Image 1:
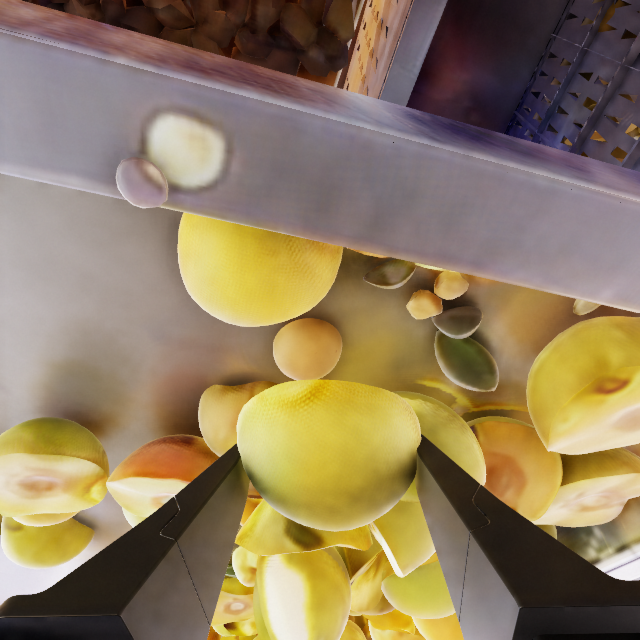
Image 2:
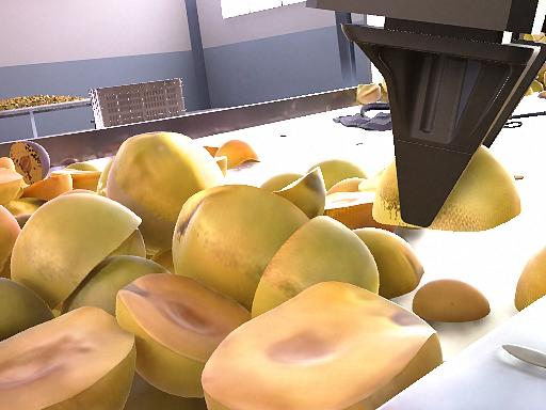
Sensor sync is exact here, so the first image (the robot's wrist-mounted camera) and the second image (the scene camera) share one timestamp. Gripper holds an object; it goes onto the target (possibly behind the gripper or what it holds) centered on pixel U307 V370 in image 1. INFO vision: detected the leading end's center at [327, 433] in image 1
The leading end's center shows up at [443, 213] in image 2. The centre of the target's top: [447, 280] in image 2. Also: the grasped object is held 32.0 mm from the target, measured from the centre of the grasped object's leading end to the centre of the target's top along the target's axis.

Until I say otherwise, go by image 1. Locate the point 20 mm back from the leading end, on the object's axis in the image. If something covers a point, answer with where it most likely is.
[327, 485]

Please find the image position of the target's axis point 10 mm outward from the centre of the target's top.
[306, 389]

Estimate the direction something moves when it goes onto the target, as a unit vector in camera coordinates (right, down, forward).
[-0.01, -0.68, 0.73]

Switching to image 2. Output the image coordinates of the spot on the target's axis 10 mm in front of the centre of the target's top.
[446, 258]

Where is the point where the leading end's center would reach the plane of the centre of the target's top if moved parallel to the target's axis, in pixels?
[449, 286]

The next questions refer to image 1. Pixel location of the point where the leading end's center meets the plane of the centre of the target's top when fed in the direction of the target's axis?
[325, 365]

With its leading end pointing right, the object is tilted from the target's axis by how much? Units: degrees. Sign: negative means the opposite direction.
1

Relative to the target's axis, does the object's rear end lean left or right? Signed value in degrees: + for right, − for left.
-1

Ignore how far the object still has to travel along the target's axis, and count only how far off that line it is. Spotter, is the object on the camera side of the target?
Yes

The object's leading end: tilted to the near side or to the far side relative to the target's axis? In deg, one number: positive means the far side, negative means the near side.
5

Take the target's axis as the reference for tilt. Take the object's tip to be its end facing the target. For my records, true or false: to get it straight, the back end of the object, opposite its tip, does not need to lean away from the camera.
False

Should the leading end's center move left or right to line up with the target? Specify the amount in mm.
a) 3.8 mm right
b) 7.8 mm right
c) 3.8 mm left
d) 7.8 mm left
d

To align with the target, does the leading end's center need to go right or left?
Left
